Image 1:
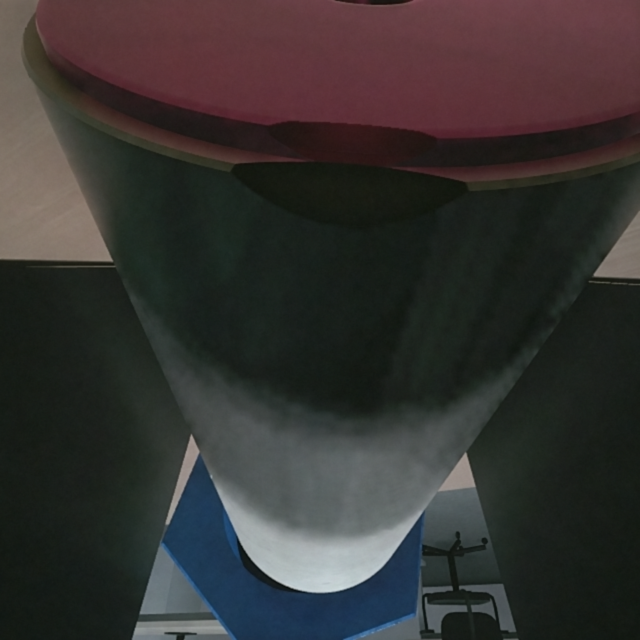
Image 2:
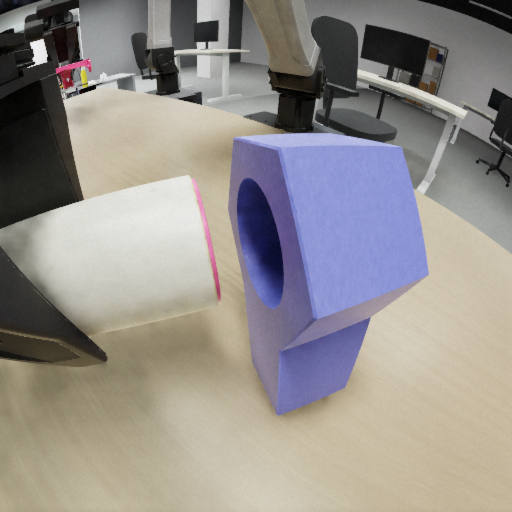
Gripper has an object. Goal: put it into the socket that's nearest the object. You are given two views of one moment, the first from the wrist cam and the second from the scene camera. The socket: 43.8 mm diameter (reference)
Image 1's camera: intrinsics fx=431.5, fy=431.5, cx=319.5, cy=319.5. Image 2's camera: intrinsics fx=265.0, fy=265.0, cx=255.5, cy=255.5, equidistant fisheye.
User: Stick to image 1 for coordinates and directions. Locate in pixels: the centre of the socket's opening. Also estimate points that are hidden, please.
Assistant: (303, 500)
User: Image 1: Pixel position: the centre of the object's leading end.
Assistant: (319, 491)
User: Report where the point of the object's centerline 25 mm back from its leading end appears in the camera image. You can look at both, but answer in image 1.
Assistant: (323, 449)
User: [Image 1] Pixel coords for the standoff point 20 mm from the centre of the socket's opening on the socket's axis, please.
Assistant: (302, 476)
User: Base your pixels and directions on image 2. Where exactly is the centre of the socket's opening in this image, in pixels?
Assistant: (255, 244)
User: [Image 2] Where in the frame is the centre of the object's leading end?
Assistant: (205, 240)
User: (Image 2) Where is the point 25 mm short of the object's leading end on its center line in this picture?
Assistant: (130, 257)
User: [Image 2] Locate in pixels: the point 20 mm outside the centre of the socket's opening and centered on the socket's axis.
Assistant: (196, 256)
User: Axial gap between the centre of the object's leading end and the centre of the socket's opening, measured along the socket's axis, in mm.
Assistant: 15.9 mm
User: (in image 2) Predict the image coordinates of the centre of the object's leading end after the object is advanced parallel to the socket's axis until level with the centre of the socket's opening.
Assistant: (252, 230)
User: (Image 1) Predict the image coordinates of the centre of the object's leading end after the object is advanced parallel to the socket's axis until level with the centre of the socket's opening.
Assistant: (318, 508)
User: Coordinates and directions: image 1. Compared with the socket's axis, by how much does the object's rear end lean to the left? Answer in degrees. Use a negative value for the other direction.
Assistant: -0.3
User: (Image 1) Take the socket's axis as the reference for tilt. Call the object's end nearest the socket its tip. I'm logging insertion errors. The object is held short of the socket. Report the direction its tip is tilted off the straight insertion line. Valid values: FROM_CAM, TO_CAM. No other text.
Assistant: TO_CAM
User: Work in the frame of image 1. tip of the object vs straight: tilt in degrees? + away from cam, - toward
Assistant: -1.5°
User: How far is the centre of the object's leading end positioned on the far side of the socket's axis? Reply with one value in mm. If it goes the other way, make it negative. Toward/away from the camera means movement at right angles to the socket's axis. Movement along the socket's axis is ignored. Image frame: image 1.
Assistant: -2.2
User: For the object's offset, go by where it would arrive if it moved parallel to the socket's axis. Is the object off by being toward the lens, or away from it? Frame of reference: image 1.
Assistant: Toward the lens, 2.2 mm.
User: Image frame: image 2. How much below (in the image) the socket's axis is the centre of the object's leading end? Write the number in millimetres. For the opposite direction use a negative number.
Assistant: -4.6
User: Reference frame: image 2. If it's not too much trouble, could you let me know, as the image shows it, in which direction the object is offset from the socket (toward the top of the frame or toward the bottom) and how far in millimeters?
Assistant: Toward the top of the frame, 4.6 mm
